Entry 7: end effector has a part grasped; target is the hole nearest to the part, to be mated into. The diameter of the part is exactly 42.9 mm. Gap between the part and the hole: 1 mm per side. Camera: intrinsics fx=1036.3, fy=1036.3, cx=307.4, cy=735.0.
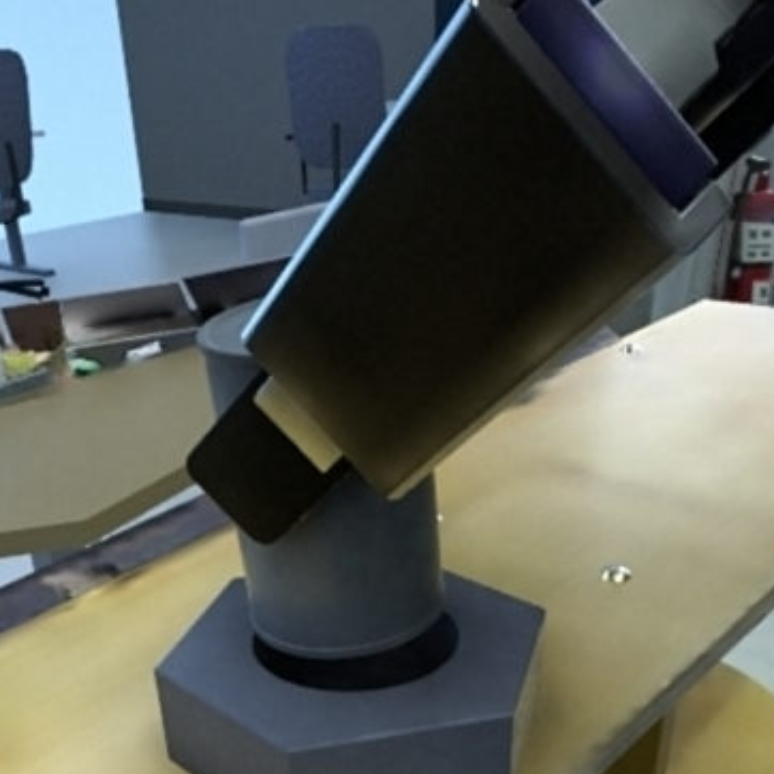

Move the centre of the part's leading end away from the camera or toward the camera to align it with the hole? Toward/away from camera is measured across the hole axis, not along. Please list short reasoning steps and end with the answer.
Lower end at (347, 605), hole at (354, 636)
Gap along the axis ≈ 3.6 mm
Pushed straight in, it lands at (348, 620)
Its miss has a component of 16.6 px away from the camera
Scale that way ≈ 2.2 px/mm
Offset = 16.6 / 2.2 = 7.5 mm
Answer: Toward

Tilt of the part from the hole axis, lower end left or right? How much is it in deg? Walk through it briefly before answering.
Lower end at (347, 605)
20 mm back along its center line: (336, 522)
If it were straight, that would be at (344, 520)
The difference has a component of 7.3 px left
At about 4.79 px/mm, that's 7.3 / 4.79 = 1.5 mm
Its top leans asin(1.5 / 20) = 4° that way, so its lower end points right
Answer: Right, 4°
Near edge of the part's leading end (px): (350, 658)
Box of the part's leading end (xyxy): [252, 559, 445, 659]
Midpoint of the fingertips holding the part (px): (277, 467)
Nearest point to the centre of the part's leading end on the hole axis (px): (354, 622)
